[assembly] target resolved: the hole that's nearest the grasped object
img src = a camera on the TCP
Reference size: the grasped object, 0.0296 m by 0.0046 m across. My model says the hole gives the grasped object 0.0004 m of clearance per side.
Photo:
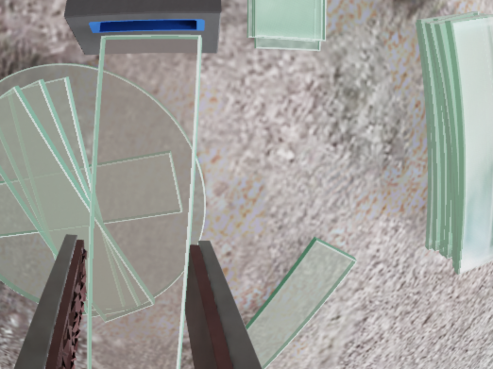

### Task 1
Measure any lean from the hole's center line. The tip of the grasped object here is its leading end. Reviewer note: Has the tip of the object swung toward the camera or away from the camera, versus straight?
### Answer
The tip has swung 14° toward the camera.
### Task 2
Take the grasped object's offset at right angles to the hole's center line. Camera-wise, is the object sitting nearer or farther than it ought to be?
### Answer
nearer
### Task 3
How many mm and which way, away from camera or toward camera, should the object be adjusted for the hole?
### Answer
1.9 mm away from the camera.
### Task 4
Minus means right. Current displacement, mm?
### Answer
-1.5 mm
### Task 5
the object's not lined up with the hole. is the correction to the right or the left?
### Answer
to the left
